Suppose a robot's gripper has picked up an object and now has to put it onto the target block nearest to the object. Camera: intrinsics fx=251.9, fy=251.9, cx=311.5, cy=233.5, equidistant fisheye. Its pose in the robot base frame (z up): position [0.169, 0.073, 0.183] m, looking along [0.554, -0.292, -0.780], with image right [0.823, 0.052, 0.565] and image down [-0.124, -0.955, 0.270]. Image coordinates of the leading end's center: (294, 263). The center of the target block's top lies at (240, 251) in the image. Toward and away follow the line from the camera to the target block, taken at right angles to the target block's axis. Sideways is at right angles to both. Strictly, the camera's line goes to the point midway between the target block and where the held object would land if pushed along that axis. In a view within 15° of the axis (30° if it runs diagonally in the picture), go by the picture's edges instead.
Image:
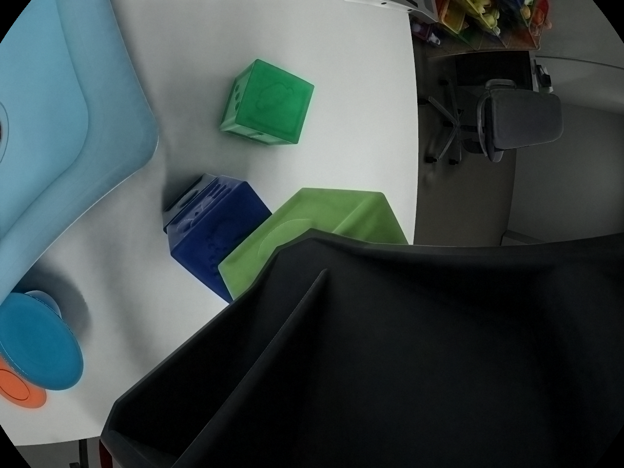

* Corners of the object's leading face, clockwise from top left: (215, 266), (303, 185), (355, 260), (287, 331)
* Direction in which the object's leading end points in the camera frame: [-0.48, -0.18, 0.86]
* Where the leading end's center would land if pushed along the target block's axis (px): (273, 248)
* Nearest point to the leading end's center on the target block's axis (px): (257, 268)

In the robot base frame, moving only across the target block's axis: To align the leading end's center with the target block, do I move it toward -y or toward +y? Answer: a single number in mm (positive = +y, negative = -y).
1.6

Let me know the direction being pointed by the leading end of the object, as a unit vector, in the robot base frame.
[0.10, -0.10, -0.99]

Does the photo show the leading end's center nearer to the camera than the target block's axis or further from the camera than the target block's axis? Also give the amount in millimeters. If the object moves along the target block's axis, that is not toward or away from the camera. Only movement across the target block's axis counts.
Further, 15.0 mm

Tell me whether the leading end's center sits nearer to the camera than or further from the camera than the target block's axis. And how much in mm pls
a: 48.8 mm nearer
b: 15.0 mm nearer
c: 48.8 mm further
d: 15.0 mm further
d

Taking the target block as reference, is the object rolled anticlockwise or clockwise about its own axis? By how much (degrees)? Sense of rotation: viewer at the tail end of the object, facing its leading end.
Clockwise, 1 deg

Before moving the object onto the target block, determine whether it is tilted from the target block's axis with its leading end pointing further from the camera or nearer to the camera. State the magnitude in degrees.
Further, 8 deg

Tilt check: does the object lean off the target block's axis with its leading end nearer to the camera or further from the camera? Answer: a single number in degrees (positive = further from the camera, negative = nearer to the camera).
8

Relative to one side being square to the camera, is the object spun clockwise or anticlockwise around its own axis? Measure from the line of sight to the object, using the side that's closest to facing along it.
Clockwise

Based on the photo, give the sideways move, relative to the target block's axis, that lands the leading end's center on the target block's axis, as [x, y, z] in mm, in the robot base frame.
[-19.7, 1.6, 0.0]

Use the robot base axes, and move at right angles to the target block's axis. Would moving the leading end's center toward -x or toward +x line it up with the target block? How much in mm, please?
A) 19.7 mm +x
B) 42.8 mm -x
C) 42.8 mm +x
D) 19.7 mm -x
D

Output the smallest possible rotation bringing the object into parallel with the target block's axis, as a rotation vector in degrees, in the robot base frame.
[6, 6, 0]
